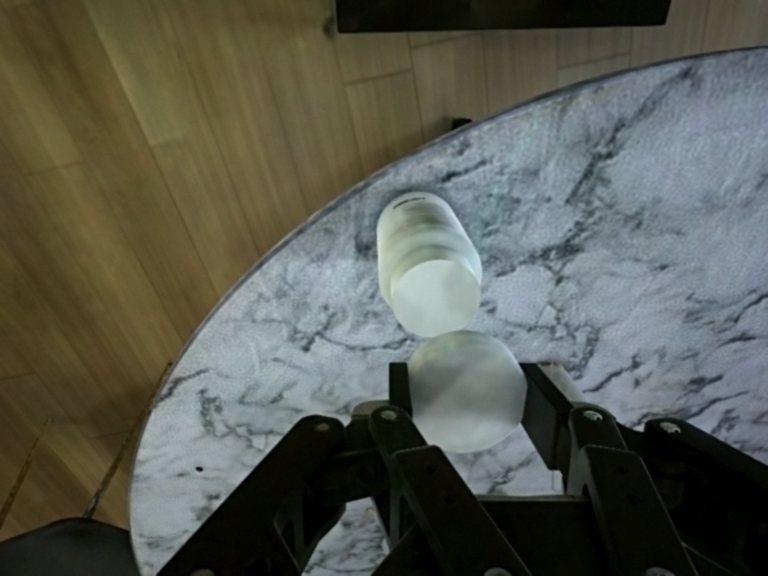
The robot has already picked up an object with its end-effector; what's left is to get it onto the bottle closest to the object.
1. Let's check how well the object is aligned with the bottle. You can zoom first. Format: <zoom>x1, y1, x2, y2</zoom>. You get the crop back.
<zoom>290, 220, 600, 530</zoom>
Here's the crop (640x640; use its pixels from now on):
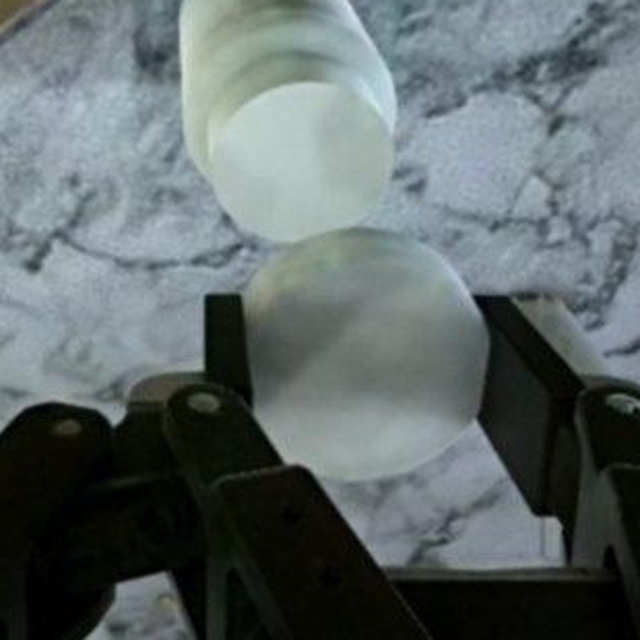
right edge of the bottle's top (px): [393, 141]
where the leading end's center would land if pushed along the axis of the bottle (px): [320, 231]
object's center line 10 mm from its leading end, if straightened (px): [361, 373]
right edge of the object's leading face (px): [470, 304]

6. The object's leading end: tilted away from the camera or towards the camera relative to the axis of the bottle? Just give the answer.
away

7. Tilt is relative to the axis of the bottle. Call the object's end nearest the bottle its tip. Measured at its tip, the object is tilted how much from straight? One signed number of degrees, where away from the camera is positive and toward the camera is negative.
+9°
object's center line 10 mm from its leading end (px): [361, 366]
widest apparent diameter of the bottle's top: 186 px
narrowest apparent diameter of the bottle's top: 158 px
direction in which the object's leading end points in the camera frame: [-0.02, -0.32, 0.95]
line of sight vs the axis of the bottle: 31 deg

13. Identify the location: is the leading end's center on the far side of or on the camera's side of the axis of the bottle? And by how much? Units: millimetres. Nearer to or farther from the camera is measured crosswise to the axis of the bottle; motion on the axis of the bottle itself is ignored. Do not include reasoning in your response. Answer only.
far side, 18 mm

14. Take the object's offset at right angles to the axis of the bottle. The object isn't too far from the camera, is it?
Yes, it is.
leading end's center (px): [350, 337]
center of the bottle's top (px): [302, 166]
